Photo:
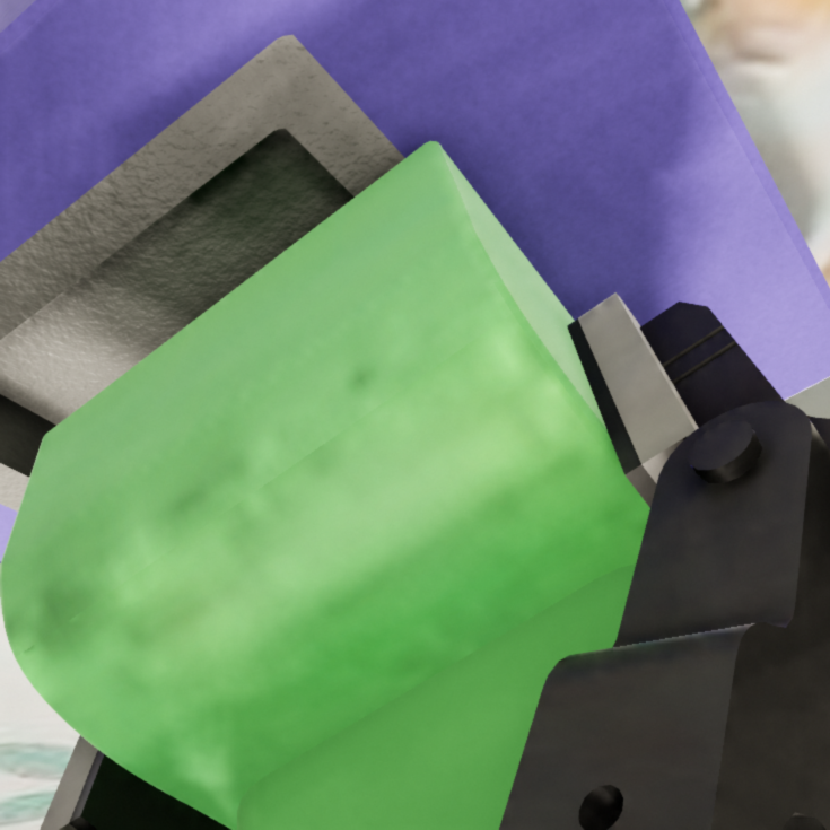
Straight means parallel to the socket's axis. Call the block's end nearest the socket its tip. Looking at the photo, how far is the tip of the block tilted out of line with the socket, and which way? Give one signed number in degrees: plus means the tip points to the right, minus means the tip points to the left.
1.9°
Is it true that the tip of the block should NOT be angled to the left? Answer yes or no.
no
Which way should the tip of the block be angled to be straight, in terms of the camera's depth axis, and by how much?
Toward the camera, 13.7°
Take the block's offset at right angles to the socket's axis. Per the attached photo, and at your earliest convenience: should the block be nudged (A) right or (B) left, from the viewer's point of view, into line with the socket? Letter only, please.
B
